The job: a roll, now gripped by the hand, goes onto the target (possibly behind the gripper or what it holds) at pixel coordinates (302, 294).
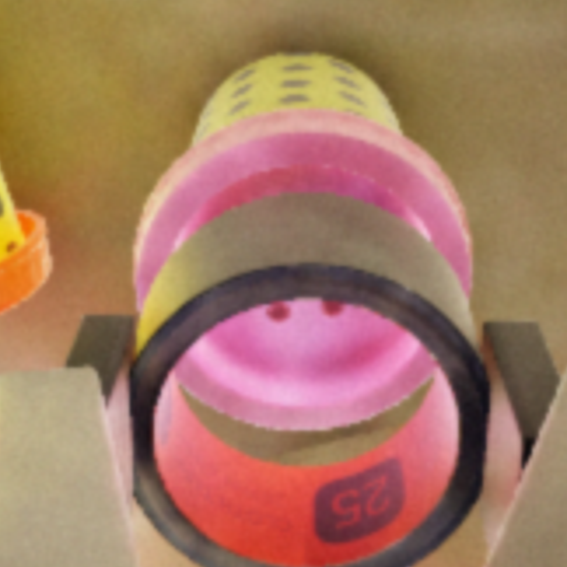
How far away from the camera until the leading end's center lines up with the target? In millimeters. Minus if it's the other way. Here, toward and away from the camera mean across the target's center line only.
0.8
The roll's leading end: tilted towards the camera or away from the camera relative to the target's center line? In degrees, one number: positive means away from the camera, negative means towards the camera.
5.3
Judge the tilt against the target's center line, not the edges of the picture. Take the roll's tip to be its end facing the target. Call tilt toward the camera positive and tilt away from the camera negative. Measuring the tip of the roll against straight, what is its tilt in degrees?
-5.3°
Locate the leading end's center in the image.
x=303, y=349
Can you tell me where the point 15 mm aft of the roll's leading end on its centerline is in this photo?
x=304, y=399
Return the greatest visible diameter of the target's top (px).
336
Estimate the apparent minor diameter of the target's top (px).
295
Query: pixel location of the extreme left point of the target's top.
x=135, y=301
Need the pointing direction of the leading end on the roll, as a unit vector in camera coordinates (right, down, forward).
[0.08, -0.46, 0.88]
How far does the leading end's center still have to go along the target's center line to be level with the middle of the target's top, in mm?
17.7 mm
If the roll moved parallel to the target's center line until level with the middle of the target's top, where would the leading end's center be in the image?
x=301, y=289
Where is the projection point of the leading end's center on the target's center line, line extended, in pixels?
x=304, y=354
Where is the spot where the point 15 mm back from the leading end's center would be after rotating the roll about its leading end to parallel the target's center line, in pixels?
x=305, y=408
